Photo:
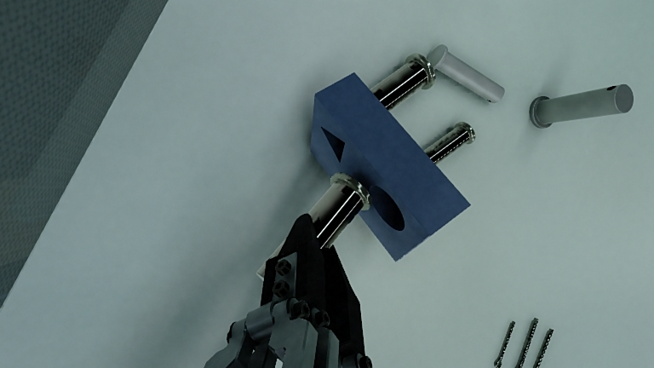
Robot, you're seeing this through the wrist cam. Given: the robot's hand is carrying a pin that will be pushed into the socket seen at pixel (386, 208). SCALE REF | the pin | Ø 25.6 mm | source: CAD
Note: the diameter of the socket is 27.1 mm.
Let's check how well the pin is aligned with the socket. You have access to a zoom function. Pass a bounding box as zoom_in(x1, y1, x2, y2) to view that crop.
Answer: zoom_in(230, 60, 400, 230)
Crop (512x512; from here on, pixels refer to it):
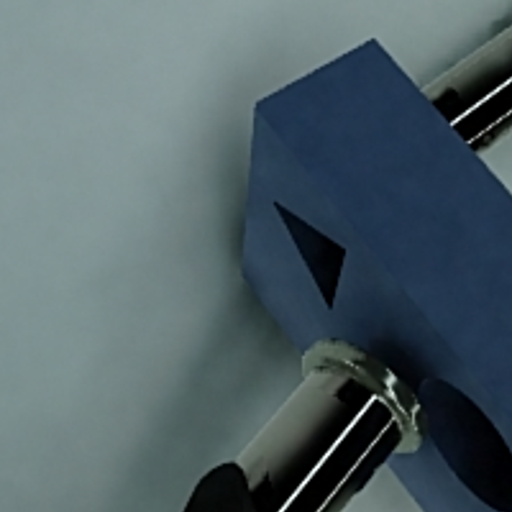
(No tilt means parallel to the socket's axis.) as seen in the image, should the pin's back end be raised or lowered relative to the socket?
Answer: it should be raised.
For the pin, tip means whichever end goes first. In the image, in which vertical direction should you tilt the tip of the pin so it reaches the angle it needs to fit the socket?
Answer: Down
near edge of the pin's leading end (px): (393, 367)
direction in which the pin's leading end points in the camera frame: [0.62, -0.70, 0.36]
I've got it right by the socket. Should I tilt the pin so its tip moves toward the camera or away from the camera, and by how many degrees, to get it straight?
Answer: Tip toward the camera, 4°
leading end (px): (371, 388)
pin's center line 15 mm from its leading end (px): (319, 450)
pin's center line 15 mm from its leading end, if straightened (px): (302, 433)
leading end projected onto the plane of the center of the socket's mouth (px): (396, 371)
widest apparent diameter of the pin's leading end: 146 px
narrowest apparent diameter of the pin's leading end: 57 px
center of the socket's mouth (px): (469, 446)
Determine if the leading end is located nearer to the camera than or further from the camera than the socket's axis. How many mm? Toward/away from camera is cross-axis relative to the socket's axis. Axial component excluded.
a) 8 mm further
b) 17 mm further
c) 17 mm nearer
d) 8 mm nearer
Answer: a
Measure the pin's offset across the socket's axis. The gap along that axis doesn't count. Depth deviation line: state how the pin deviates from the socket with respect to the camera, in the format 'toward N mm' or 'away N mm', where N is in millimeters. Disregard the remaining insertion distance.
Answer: away 8 mm
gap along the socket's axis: 6 mm
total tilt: 16 deg
